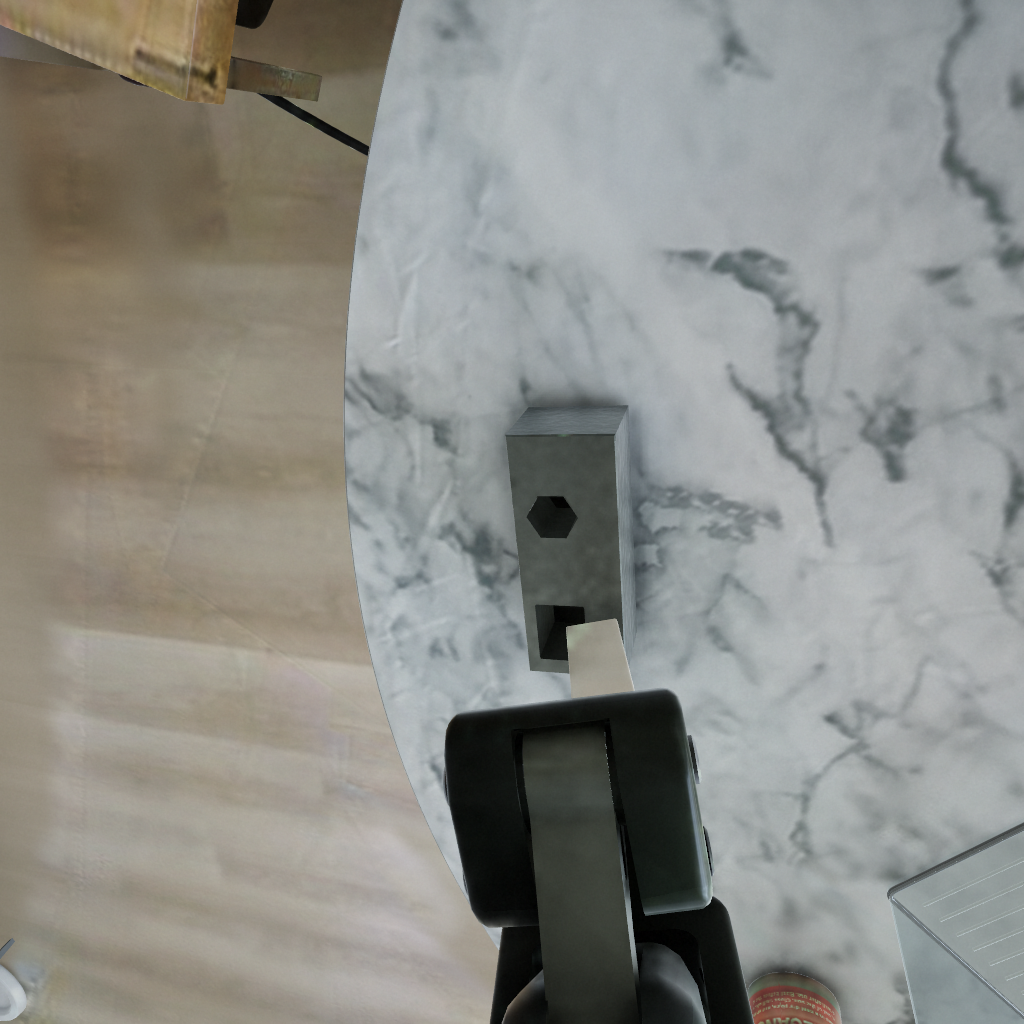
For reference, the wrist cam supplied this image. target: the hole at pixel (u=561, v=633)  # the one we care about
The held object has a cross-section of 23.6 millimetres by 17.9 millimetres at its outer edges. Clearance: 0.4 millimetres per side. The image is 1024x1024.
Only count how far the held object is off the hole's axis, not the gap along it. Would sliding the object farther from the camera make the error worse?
No
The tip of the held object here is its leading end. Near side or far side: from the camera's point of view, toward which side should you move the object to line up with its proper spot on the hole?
Far side
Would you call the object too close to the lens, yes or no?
Yes
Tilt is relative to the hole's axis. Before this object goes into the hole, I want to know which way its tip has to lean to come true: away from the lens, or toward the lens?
Toward the lens
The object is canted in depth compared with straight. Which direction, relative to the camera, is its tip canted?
Away from the camera
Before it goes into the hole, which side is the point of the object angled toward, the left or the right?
It's angled toward the left.
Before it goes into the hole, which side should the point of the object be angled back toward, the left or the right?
It should be angled back toward the right.
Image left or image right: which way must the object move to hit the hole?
Image left
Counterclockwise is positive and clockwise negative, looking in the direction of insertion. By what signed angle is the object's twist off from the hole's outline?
+7°
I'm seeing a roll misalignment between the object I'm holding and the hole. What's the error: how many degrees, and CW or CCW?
7° CCW
